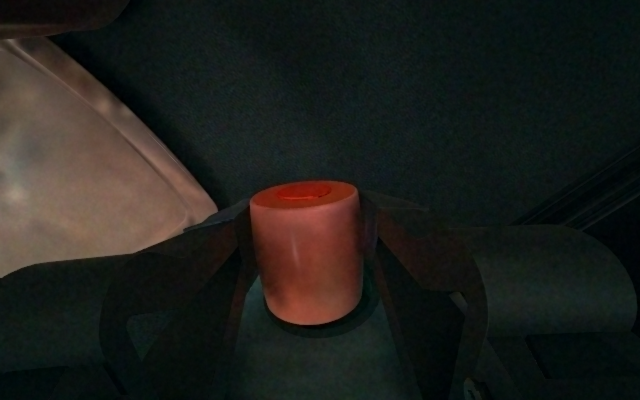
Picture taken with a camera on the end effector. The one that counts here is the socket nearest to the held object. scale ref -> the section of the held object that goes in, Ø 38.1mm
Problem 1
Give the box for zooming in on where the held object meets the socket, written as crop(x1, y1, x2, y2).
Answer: crop(180, 120, 460, 400)
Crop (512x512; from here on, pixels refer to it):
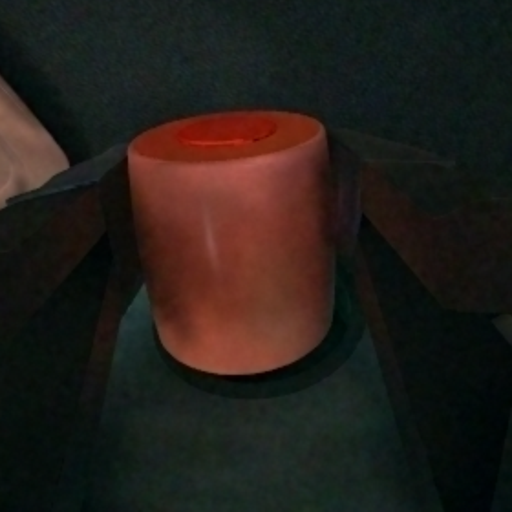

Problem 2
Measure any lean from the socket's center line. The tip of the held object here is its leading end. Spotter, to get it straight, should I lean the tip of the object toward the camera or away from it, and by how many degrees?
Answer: Away from the camera, 10°

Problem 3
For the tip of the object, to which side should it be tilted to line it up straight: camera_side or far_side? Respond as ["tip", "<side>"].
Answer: ["tip", "far_side"]

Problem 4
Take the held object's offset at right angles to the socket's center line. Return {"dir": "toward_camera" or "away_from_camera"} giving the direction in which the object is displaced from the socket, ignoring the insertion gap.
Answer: {"dir": "toward_camera"}

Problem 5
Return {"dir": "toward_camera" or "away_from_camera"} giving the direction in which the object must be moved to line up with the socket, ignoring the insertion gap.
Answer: {"dir": "away_from_camera"}

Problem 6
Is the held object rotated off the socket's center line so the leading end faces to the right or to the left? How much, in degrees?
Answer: 1 deg left

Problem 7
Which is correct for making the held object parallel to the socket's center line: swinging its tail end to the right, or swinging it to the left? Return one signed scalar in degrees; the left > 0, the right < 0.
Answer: 1

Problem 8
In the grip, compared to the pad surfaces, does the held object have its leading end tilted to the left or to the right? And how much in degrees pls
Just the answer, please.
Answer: 1 deg right

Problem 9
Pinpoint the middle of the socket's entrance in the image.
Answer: (259, 305)

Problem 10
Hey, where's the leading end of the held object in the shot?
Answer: (245, 316)

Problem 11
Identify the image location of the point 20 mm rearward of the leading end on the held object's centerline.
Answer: (236, 228)

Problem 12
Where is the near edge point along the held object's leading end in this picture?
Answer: (252, 376)

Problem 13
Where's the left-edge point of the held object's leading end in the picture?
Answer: (158, 326)

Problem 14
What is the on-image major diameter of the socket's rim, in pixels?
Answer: 183

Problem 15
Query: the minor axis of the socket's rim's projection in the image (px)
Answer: 133

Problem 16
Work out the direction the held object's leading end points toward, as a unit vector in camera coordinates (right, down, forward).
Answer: [0.08, 0.96, 0.28]

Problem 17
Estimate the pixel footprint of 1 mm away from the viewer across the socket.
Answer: 3.1

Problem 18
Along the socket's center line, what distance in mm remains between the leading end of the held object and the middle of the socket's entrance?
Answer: 5.9 mm

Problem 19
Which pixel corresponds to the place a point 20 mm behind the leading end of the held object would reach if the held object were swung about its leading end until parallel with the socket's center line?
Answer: (235, 238)

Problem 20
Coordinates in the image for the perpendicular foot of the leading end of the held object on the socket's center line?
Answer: (256, 285)

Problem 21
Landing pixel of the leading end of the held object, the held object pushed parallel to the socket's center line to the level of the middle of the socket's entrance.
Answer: (248, 336)
